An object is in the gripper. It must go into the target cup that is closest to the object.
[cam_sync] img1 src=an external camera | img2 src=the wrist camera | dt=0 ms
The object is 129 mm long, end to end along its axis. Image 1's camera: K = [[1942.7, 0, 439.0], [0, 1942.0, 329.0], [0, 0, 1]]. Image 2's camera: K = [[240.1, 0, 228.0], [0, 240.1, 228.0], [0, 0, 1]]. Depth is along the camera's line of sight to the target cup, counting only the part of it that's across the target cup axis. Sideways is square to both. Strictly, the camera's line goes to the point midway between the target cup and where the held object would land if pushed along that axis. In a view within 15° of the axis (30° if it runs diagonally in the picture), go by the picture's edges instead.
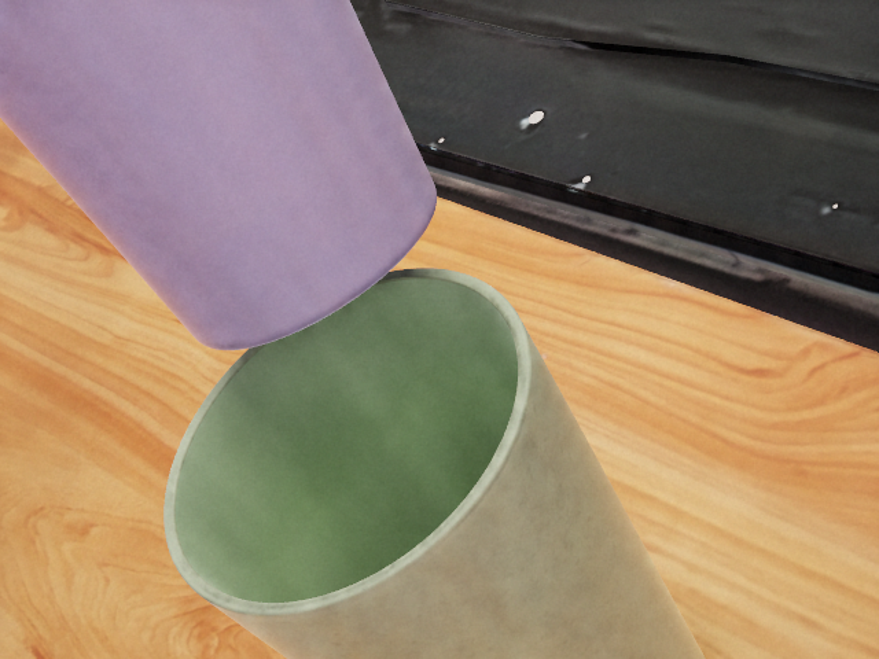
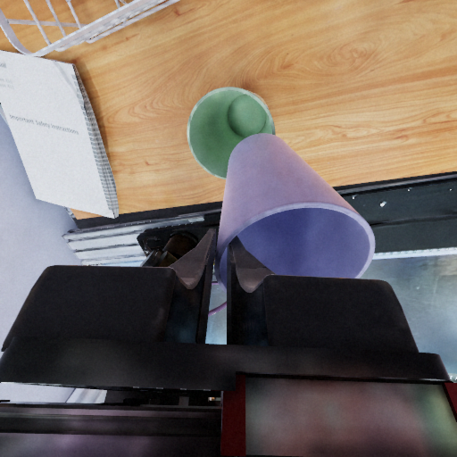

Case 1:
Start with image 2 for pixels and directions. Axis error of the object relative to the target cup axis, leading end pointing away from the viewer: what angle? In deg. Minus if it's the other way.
-0.4
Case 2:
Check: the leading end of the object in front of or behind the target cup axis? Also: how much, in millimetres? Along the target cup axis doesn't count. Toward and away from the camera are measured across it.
behind, 4.8 mm
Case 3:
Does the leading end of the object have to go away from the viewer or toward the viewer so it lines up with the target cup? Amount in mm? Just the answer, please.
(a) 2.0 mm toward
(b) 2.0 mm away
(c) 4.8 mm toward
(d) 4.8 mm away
c
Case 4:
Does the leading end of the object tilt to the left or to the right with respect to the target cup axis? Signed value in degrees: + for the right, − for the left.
-15.3
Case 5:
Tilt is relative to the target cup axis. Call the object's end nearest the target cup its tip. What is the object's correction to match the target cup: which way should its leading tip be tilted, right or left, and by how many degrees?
Right, 15.3 degrees
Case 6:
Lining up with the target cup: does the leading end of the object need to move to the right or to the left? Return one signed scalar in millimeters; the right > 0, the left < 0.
-37.3
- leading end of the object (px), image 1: (318, 265)
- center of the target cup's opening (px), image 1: (340, 430)
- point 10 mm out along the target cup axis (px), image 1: (314, 401)
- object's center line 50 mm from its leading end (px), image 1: (193, 73)
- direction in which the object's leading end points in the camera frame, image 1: [0.49, 0.77, 0.41]
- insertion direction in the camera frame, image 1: [0.48, 0.62, 0.62]
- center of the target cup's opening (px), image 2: (229, 138)
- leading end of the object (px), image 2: (259, 164)
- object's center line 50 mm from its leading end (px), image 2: (268, 192)
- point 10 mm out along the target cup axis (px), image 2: (227, 141)
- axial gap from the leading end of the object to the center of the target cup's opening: 12.6 mm
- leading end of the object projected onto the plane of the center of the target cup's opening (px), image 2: (260, 160)
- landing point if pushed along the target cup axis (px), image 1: (348, 302)
